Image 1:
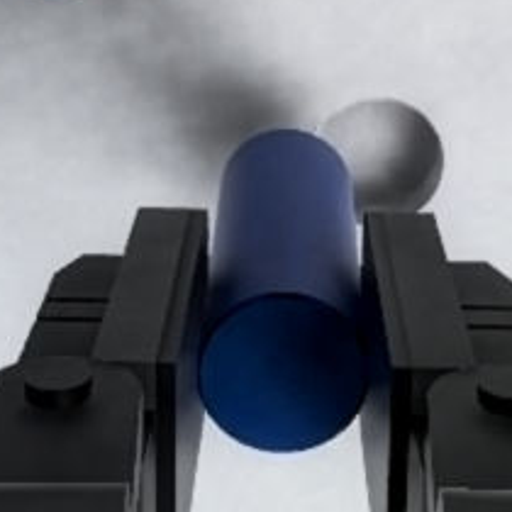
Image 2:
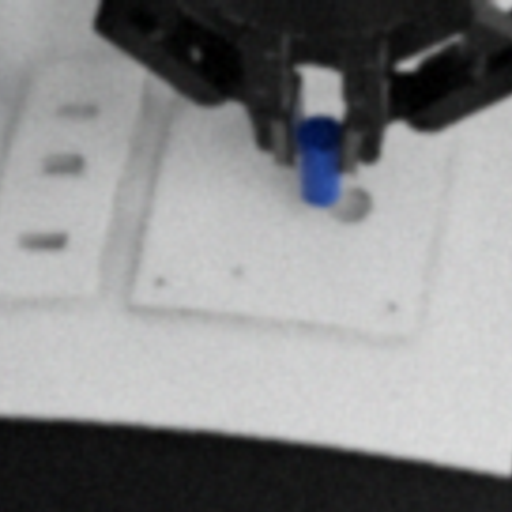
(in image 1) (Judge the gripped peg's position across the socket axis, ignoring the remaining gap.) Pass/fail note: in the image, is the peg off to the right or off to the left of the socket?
Off to the left
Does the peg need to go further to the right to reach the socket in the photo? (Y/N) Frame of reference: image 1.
Y
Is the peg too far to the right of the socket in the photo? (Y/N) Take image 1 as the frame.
N
